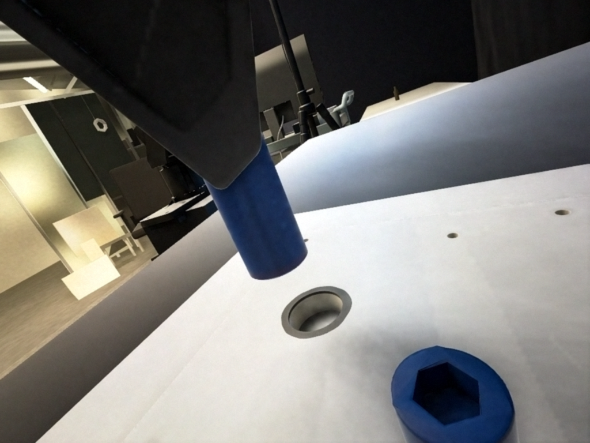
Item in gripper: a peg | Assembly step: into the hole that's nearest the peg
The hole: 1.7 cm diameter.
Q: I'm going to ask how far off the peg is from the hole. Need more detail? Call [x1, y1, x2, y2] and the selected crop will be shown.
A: [180, 163, 460, 443]
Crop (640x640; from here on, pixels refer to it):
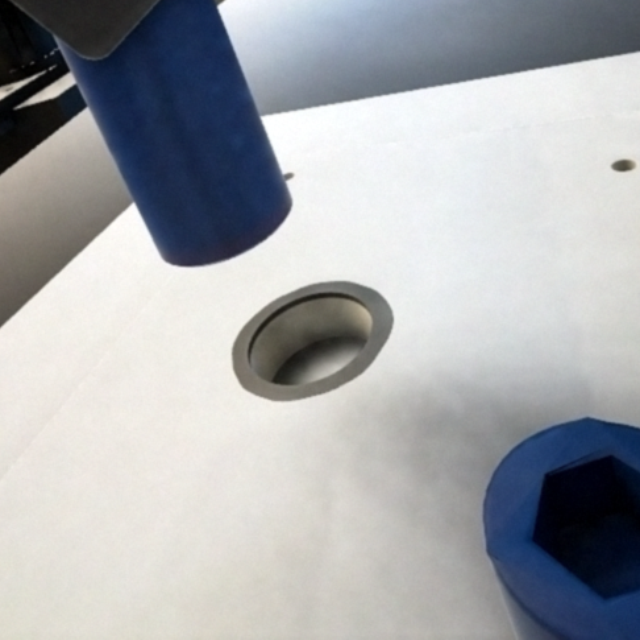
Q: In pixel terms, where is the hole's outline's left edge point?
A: (248, 362)
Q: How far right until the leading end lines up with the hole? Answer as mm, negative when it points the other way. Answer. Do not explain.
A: 4
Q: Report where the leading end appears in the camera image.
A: (227, 226)
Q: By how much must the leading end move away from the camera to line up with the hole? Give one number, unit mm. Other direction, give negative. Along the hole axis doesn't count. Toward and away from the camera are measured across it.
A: 5
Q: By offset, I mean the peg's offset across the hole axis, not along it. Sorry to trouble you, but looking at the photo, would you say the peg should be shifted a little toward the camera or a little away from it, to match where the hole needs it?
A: away
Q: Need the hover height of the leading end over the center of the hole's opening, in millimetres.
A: 21
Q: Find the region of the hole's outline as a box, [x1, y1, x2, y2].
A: [247, 292, 371, 385]
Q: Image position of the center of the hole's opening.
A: (308, 335)
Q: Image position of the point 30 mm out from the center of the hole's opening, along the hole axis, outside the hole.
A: (225, 134)
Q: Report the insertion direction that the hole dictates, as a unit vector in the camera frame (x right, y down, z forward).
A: [0.34, 0.88, 0.33]
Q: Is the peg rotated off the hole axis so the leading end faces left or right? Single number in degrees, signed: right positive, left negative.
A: 0
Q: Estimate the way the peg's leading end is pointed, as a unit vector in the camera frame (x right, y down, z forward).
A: [0.35, 0.88, 0.32]
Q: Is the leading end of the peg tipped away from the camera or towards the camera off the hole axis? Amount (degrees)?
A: 1° towards
